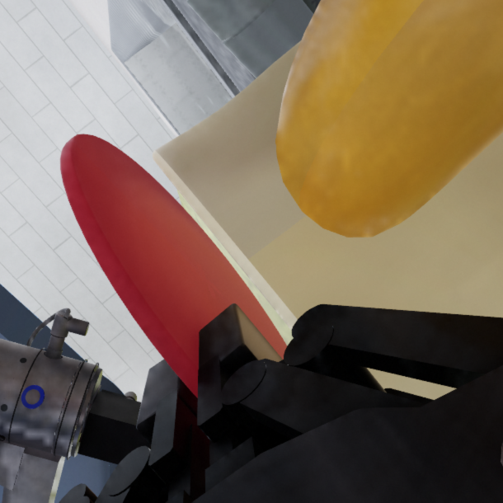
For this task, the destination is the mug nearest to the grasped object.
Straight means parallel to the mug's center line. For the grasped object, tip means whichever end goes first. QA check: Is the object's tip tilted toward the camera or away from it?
The tip is tilted 8° toward the camera.

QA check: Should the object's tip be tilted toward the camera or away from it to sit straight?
The tip should be tilted 8° away from the camera.

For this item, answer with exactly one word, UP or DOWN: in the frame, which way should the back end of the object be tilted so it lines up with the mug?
DOWN

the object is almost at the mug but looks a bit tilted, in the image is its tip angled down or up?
its tip is angled down.
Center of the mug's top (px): (275, 310)
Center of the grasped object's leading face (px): (207, 281)
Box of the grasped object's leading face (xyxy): [71, 132, 331, 468]
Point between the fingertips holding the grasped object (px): (220, 353)
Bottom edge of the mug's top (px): (416, 485)
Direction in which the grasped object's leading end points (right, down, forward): [0.77, -0.63, -0.11]
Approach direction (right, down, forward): [0.78, -0.63, 0.03]
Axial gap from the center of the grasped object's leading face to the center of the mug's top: 8.1 mm
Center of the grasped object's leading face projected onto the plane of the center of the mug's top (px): (234, 259)
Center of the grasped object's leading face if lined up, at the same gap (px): (248, 333)
